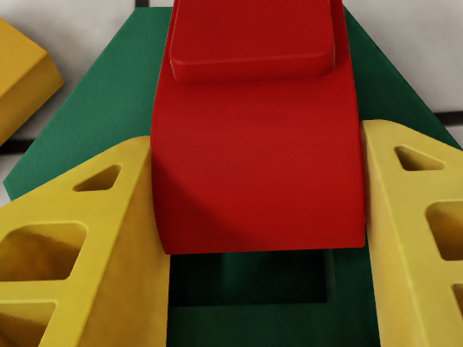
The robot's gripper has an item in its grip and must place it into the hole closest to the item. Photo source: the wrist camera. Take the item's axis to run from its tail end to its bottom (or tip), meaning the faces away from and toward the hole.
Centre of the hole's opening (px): (243, 175)
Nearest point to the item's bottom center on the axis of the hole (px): (243, 154)
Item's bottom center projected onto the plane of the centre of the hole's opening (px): (263, 160)
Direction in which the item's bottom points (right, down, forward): [0.10, 0.75, 0.65]
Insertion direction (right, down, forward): [-0.01, 0.49, 0.87]
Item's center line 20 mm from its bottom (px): (253, 56)
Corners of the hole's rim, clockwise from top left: (165, 69), (316, 66), (337, 302), (154, 307)
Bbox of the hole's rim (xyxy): [154, 66, 337, 307]
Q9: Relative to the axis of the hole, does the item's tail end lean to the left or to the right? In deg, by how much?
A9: Left, 7 degrees
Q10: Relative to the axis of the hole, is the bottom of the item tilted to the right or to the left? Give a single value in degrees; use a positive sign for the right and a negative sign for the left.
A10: 7
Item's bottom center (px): (264, 138)
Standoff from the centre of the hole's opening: 11.3 mm
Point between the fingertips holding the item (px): (258, 143)
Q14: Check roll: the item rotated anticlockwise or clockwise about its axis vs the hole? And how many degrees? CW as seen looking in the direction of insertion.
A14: Clockwise, 2 degrees
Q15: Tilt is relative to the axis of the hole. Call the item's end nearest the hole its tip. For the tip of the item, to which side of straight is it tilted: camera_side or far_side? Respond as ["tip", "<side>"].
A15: ["tip", "camera_side"]
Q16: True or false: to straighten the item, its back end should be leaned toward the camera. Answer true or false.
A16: true
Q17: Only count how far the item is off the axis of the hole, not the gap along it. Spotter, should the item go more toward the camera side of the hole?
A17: Yes
